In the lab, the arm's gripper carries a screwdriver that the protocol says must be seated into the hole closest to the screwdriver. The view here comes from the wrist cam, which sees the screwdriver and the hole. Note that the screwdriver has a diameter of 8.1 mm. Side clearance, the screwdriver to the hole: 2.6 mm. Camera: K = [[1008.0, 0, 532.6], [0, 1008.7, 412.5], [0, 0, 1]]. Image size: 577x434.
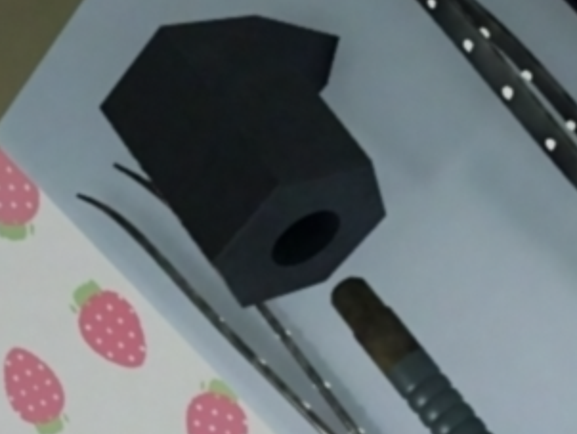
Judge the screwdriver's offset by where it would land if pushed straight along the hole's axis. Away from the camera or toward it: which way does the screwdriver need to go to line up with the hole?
toward
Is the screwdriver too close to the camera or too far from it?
Too far
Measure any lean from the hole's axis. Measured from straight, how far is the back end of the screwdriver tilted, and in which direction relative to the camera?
4°, away from the camera
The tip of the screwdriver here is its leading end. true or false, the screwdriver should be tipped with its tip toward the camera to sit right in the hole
false
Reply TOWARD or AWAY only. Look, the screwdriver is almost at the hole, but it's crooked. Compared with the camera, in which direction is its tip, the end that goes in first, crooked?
TOWARD
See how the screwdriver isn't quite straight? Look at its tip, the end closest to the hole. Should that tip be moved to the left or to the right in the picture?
Right
